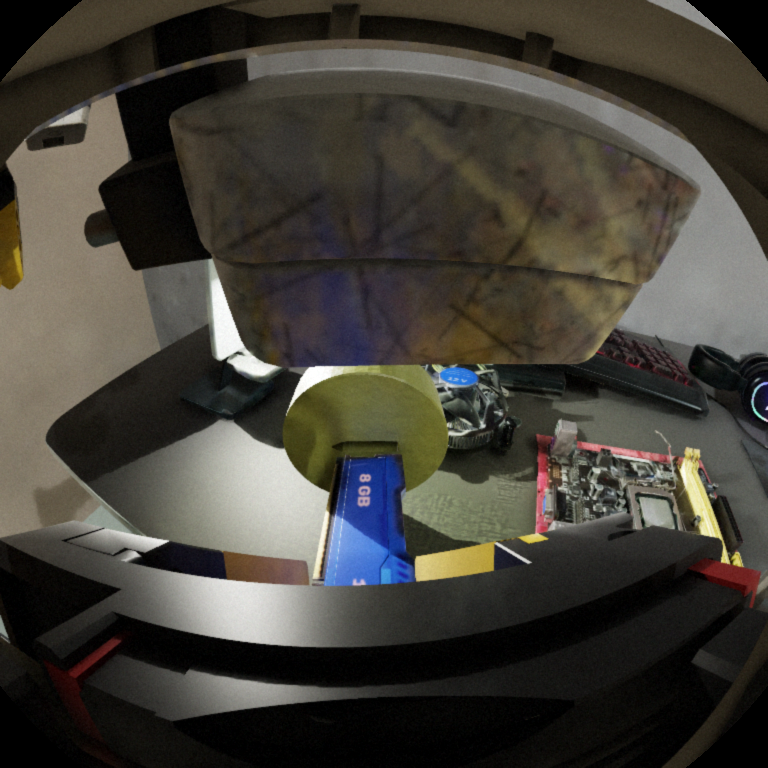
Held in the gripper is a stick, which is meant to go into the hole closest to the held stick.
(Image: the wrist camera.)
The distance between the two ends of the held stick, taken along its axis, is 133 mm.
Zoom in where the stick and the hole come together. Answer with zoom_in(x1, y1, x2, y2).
zoom_in(170, 370, 480, 680)
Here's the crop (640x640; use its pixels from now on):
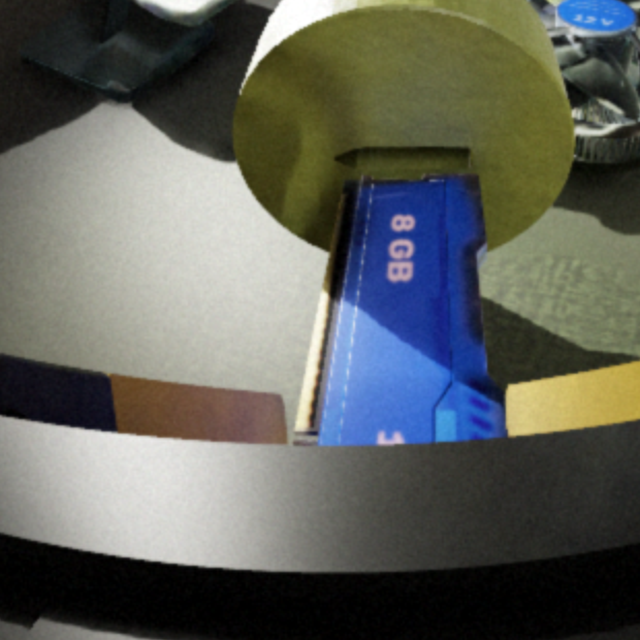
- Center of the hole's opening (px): [402, 158]
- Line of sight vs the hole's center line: 41°
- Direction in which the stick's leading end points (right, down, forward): [-0.01, -0.33, 0.95]
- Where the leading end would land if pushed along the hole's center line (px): [410, 175]

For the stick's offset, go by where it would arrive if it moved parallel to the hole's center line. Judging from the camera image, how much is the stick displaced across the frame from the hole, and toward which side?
2.1 mm toward the right

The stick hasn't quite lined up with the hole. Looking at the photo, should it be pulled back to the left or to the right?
It should be pulled back to the left.

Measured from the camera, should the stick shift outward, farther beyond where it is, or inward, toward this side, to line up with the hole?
Inward

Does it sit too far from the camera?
Yes.

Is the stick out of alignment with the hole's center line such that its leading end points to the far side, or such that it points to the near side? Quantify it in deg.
Far side, 11°
